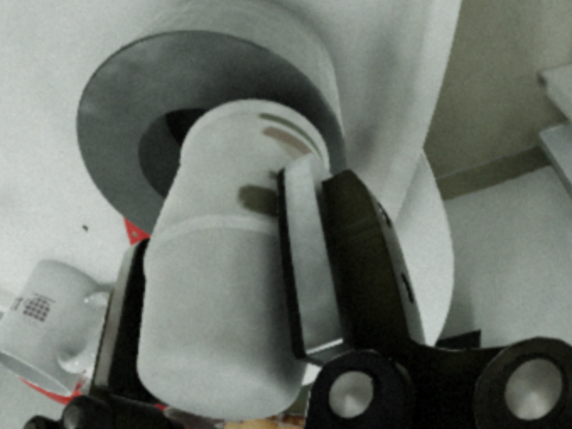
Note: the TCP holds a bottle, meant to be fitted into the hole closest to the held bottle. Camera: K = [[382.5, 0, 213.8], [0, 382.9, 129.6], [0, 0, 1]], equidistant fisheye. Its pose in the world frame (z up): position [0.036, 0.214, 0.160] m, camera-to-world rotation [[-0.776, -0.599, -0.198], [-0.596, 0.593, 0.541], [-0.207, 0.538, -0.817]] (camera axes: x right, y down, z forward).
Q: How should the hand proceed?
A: Swing the bottle's back end 5 degrees away from the camera, pivoting on its leading end. Shift the bottle 16 mm left and 17 mm away from the camera. Then guide it straight in.
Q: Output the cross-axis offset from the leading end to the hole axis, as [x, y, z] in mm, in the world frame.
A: [6.8, 22.1, 0.0]
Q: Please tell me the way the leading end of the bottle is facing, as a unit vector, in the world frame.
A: [-0.02, 0.09, -1.00]
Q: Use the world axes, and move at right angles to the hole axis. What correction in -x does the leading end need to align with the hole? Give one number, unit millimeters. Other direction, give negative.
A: -7
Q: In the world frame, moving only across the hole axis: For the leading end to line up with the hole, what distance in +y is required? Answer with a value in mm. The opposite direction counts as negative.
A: +22
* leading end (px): (254, 166)
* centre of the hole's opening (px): (202, 167)
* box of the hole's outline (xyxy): [138, 108, 269, 216]
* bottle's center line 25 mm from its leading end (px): (245, 223)
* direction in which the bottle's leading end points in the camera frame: [0.17, -0.47, 0.86]
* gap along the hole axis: 12 mm
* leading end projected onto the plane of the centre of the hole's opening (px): (259, 142)
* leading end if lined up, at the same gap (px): (193, 191)
